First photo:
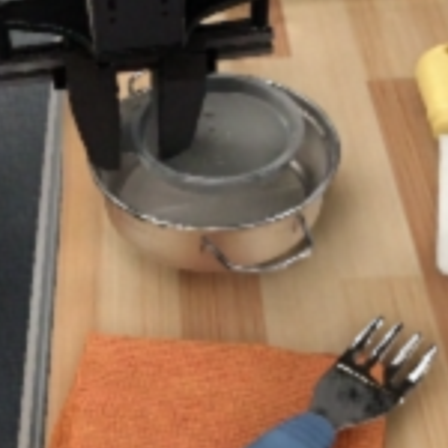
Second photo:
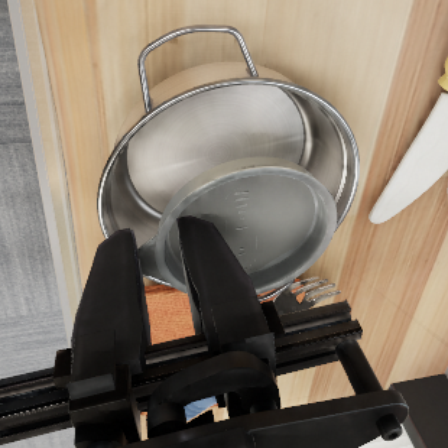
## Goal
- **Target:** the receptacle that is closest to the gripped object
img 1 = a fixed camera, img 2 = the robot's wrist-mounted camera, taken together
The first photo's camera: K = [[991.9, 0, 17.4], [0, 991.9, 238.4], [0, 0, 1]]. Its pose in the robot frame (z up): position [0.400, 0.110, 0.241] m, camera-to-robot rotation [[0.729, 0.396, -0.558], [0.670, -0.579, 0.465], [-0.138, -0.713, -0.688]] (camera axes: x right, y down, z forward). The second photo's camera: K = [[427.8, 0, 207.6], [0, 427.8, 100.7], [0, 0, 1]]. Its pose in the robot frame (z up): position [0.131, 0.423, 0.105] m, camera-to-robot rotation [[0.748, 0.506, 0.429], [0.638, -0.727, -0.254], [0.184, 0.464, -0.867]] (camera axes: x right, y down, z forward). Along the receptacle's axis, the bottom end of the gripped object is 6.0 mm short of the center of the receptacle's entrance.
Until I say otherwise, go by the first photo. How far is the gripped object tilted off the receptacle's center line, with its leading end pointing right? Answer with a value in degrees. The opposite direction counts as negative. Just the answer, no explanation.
-1.1

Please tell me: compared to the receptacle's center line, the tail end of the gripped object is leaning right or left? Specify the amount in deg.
Right, 1.1 degrees

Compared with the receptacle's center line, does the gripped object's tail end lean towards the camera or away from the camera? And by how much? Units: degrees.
Towards, 3.4 degrees

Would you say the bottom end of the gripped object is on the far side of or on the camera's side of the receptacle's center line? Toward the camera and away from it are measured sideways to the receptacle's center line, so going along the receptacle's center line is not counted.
Camera's side

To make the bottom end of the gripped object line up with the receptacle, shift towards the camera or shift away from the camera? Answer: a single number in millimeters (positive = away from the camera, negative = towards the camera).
5.2
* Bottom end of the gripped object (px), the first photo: [215, 140]
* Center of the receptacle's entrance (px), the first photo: [210, 144]
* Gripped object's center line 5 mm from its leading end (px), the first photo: [216, 131]
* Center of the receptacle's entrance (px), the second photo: [235, 200]
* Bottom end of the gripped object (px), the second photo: [242, 223]
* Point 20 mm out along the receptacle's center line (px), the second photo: [250, 241]
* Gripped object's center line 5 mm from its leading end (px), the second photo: [246, 233]
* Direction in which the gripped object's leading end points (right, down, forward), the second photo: [-0.20, -0.52, 0.83]
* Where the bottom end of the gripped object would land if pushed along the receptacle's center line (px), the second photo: [238, 211]
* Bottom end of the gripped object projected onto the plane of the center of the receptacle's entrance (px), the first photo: [215, 152]
